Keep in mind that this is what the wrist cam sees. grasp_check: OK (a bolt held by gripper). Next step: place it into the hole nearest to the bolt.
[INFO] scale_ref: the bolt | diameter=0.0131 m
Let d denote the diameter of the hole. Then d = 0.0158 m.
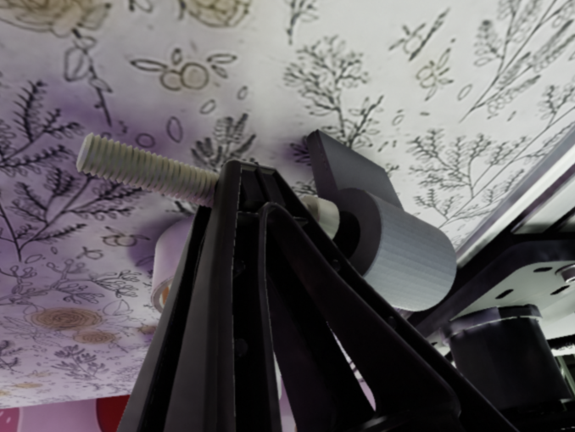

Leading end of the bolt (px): (325, 224)
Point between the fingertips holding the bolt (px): (239, 184)
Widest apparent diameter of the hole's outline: 55 px
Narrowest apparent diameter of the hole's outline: 39 px
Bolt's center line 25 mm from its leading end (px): (250, 201)
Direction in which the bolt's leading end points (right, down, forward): [0.77, 0.27, 0.58]
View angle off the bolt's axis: 51.5 deg
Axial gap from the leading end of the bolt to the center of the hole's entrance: 4.4 mm
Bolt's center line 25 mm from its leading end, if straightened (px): (255, 196)
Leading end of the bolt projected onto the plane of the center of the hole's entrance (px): (335, 228)

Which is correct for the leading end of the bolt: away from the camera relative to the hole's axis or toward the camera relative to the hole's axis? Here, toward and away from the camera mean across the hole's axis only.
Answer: Away

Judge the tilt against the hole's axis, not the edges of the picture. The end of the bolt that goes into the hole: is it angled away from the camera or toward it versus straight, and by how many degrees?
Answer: Toward the camera, 3.8°

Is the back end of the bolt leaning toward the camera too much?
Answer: No

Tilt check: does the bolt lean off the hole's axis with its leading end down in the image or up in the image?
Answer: Up
